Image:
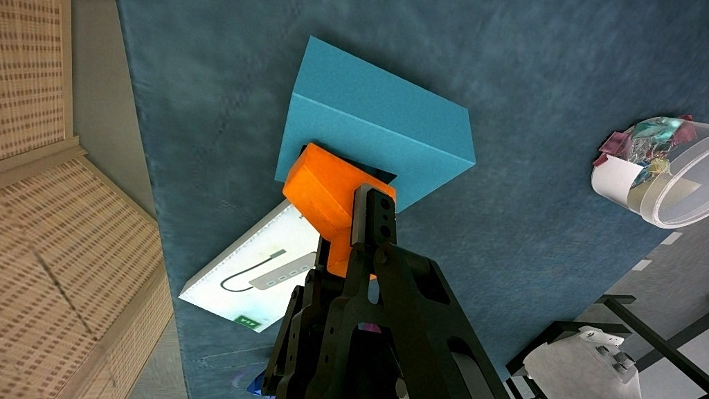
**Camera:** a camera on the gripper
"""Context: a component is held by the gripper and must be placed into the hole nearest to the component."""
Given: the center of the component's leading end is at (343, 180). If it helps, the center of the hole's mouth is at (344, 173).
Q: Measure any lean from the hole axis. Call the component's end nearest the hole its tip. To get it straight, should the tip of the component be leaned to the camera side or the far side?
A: Lean it 9° to the camera side.
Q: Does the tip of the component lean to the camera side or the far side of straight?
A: It leans to the far side, by 9°.
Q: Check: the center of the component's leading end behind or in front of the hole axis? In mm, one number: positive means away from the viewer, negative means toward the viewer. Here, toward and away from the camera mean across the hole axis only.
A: -7
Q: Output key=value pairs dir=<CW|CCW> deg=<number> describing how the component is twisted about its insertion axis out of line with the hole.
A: dir=CW deg=11
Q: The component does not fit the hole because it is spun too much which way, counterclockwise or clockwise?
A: clockwise
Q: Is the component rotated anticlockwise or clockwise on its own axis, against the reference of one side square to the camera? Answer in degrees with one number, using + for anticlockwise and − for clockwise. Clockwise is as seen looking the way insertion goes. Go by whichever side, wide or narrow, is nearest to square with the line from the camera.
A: -26
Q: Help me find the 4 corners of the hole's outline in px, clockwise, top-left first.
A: (303, 144), (397, 175), (376, 194), (294, 170)
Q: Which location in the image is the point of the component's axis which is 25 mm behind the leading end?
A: (338, 212)
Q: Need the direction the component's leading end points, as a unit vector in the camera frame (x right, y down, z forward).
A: [0.10, -0.80, 0.59]
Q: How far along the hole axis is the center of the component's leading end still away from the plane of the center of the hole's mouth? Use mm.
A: 10 mm
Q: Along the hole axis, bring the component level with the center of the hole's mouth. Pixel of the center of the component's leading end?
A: (345, 167)
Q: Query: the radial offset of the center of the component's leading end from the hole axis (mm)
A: 7
